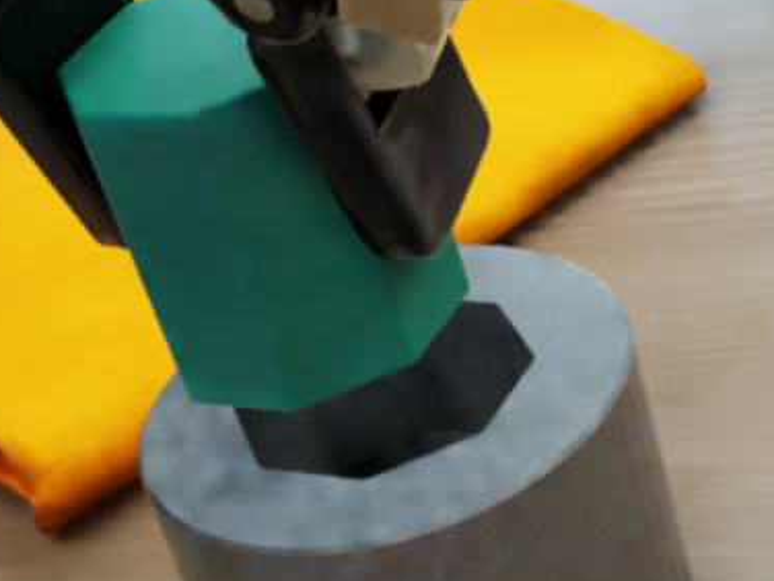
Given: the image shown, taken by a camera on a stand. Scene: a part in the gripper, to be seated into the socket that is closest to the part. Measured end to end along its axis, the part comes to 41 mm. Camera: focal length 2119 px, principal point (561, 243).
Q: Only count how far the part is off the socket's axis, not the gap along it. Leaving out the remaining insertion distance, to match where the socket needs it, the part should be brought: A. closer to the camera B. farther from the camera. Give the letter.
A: B
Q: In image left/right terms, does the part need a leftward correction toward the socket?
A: No
